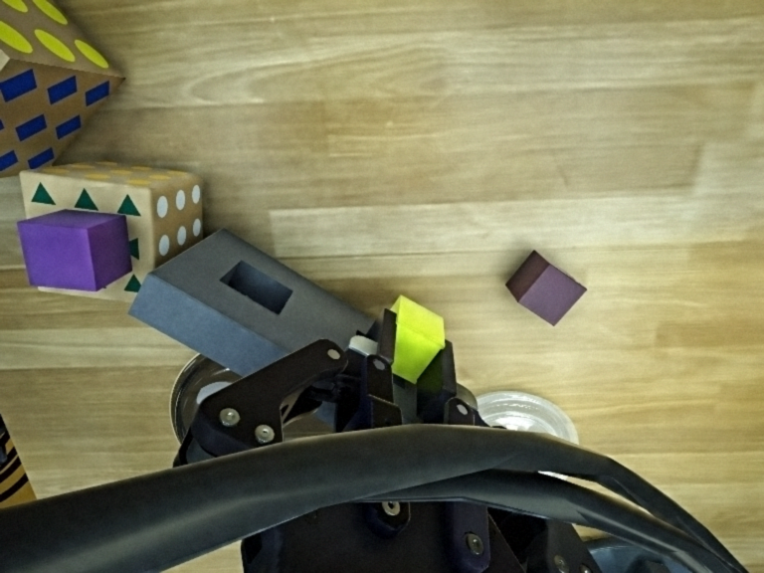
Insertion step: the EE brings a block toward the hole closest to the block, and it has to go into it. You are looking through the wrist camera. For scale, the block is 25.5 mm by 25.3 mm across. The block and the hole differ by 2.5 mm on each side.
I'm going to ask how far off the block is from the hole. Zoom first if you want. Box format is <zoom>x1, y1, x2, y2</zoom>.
<zoom>330, 300, 460, 430</zoom>
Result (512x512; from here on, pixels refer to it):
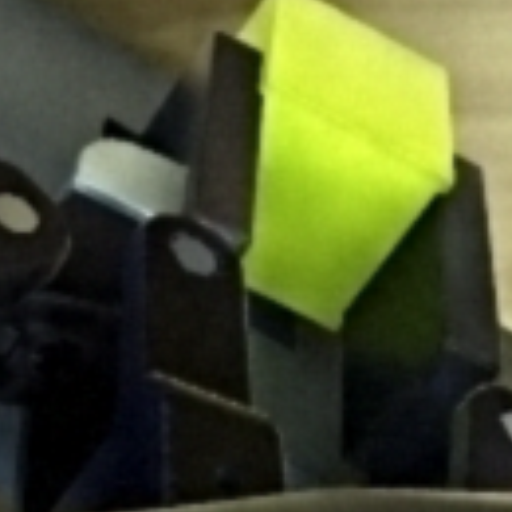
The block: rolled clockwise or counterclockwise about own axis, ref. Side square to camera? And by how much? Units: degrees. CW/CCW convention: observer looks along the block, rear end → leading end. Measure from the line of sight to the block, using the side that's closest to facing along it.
Counterclockwise, 17°
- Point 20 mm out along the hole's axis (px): (284, 112)
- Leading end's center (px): (252, 225)
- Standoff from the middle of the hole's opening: 0.53 cm
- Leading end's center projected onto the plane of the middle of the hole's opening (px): (229, 254)
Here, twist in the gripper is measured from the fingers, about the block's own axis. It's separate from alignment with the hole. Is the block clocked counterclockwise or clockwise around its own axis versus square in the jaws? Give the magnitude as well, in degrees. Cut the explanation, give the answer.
Clockwise, 2°
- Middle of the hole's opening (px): (195, 228)
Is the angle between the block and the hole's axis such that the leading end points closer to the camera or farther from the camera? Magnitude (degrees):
Farther, 8°
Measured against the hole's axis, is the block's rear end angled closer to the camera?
Yes
